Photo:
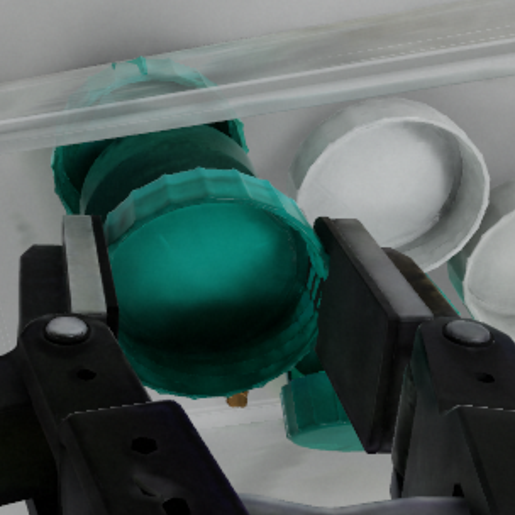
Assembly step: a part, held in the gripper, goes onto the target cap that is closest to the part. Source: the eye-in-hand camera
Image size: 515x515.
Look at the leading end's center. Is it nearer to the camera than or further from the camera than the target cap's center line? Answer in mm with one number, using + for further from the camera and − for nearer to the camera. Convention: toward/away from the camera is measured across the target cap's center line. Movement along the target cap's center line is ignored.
-5.7
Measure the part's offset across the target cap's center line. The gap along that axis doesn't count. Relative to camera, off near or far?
Near
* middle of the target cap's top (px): [176, 229]
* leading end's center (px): [199, 265]
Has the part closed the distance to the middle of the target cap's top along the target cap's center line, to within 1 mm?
no
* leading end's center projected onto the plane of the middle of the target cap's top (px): [183, 202]
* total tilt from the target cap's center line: 0.8°
